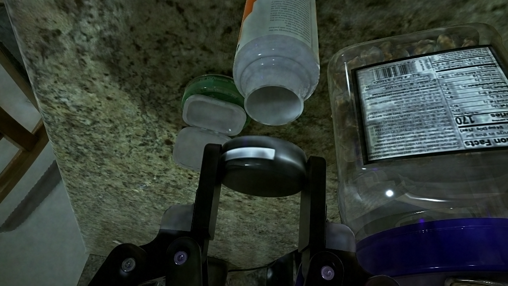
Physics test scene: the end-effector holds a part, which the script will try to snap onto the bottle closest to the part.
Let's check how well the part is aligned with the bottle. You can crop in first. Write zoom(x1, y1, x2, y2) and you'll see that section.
zoom(170, 30, 350, 210)
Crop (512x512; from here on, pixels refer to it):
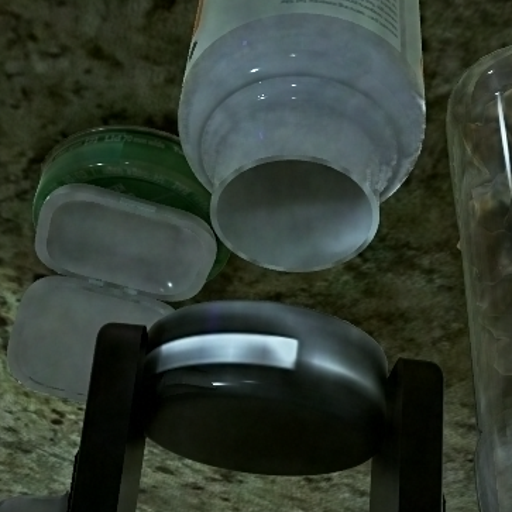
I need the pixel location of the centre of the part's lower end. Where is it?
[265, 357]
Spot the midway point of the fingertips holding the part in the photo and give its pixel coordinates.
[263, 363]
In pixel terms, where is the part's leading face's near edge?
[267, 298]
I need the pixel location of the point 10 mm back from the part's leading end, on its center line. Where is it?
[258, 413]
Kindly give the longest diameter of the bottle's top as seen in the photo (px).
170 px
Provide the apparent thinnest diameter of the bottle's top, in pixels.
117 px
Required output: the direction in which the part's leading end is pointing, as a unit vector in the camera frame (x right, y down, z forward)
[0.12, -0.88, 0.45]
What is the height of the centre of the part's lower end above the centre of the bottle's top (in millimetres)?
31 mm
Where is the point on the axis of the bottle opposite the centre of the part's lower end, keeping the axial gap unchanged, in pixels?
[283, 356]
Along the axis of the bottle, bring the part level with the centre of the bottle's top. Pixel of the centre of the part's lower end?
[277, 219]
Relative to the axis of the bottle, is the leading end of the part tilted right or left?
Right
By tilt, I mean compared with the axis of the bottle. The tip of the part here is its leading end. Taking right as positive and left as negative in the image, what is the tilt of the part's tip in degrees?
1.6°
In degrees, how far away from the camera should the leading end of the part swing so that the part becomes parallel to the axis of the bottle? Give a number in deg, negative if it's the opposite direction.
+8.9
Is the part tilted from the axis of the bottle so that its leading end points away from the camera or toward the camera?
Toward
